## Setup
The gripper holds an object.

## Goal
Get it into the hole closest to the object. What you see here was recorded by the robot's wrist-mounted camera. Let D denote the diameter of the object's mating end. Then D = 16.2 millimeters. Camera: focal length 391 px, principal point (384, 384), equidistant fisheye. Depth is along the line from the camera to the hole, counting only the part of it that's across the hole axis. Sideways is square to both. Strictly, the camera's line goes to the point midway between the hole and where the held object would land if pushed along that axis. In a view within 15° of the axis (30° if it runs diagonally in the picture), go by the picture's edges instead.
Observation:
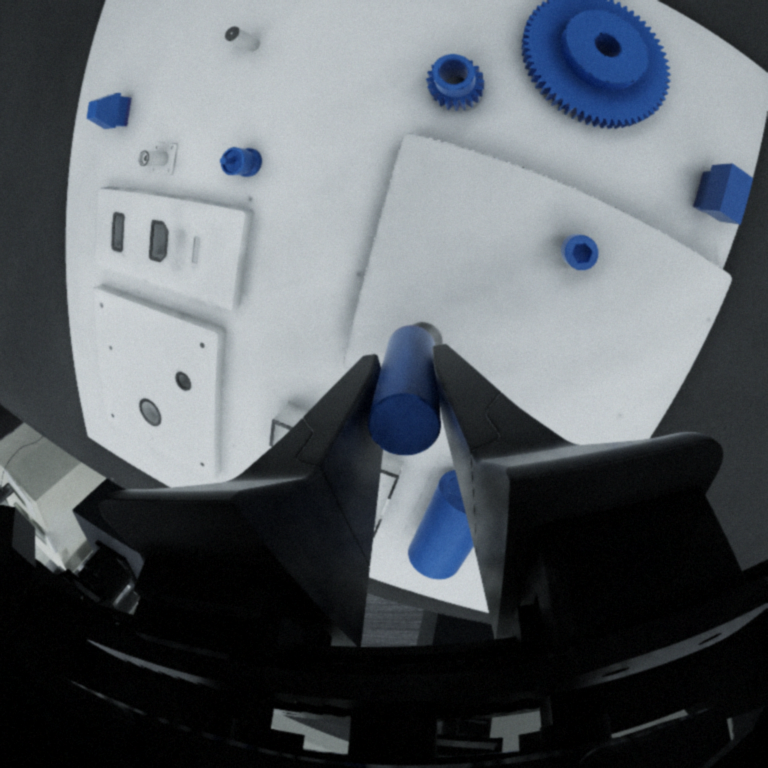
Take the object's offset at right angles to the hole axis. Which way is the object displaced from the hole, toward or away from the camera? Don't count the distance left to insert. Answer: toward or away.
toward
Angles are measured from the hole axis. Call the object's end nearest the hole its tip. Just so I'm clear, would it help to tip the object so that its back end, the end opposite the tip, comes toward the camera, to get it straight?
No
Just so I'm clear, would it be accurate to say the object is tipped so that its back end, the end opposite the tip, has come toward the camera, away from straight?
Yes
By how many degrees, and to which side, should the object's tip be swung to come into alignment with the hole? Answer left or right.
8 degrees, right
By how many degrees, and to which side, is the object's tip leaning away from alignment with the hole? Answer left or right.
8 degrees, left
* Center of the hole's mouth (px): (422, 341)
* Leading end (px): (411, 347)
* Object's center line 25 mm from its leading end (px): (409, 378)
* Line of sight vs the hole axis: 21°
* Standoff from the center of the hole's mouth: 33.2 mm
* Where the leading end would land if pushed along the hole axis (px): (424, 319)
